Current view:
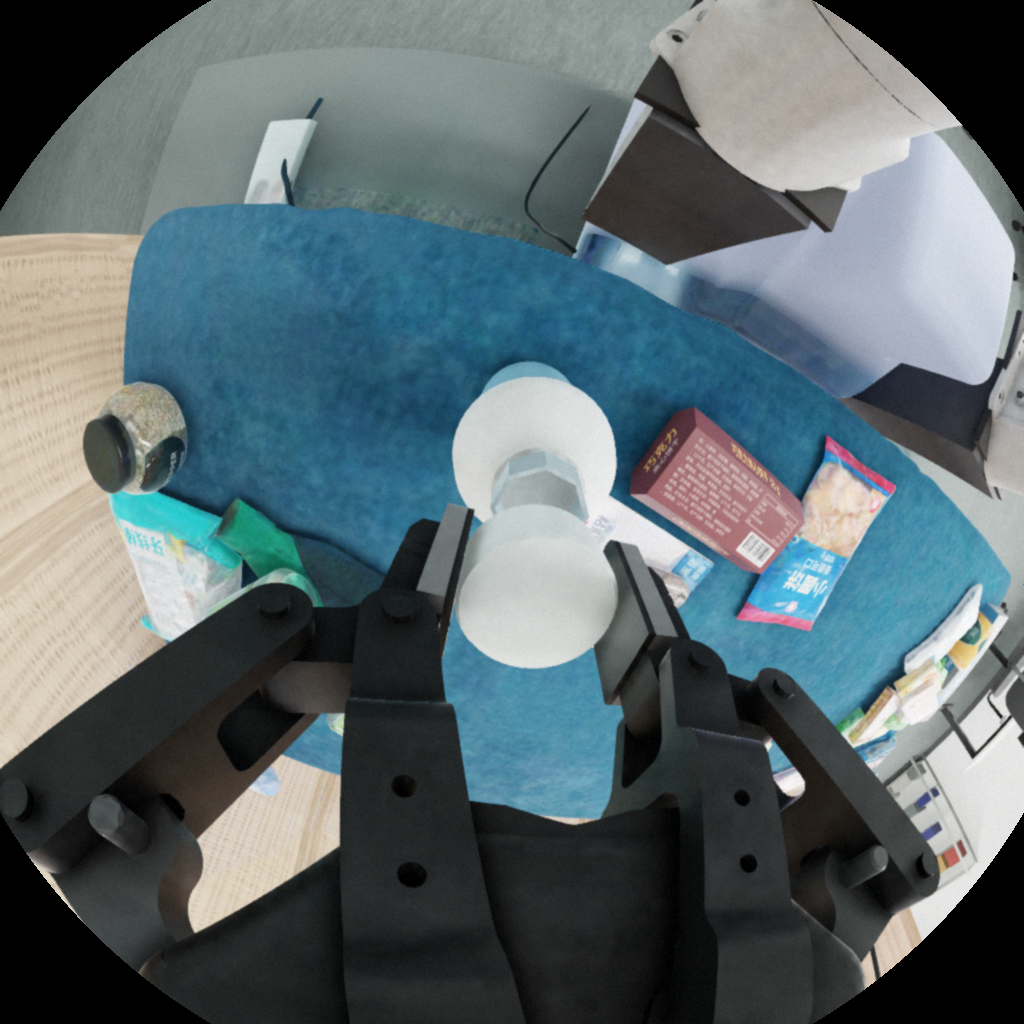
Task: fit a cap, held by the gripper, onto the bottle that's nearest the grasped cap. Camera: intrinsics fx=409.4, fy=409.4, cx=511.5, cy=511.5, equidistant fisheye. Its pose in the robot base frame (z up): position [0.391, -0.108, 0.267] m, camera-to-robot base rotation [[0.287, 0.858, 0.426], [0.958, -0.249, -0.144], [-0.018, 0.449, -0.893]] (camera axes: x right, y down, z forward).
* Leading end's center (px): (532, 571)
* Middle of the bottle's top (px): (539, 512)
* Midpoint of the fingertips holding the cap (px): (535, 568)
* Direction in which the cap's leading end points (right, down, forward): [-0.03, -0.35, 0.93]
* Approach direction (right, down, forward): [0.02, -0.45, 0.89]
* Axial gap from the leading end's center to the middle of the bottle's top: 26.5 mm
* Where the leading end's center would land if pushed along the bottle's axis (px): (530, 522)
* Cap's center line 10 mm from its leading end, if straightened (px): (533, 596)
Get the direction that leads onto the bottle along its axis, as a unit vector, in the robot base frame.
[0.00, 0.00, -1.00]
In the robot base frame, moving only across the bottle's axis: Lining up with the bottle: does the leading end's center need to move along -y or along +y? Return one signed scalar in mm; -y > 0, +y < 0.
-3.8
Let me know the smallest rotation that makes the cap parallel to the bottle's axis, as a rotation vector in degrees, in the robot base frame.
[4, 5, 0]
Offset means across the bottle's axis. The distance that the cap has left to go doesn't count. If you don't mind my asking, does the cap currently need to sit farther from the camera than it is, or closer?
closer
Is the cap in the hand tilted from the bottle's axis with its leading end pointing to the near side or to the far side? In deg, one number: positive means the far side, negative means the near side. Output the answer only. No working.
5.7
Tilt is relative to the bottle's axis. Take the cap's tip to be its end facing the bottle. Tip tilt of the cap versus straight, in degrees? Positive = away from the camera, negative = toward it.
+5.7°
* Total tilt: 6.5 degrees
